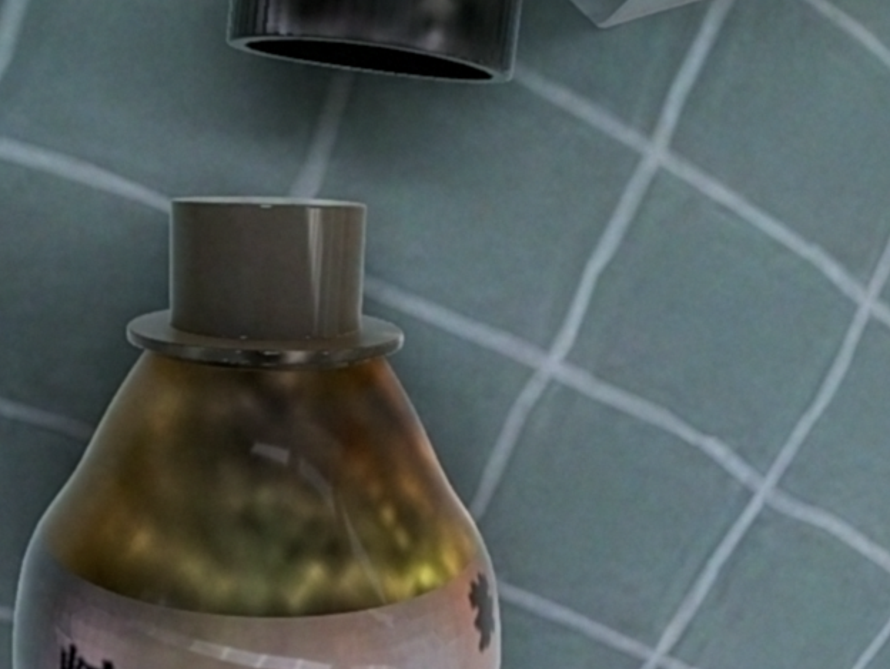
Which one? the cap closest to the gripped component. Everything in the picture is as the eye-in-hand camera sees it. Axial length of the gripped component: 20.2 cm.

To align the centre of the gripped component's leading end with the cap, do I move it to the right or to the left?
Right

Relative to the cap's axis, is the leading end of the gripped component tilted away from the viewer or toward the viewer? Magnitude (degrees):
1 degree away

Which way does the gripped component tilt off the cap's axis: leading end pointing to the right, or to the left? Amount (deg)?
4 degrees left

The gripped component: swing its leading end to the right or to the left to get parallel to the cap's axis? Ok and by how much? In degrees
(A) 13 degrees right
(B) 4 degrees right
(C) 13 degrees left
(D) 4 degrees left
B
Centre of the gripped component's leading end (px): (268, 199)
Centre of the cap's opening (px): (369, 58)
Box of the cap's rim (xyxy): [244, 39, 493, 79]
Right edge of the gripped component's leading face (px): (366, 203)
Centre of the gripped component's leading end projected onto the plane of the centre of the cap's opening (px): (282, 47)
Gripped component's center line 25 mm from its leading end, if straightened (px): (248, 405)
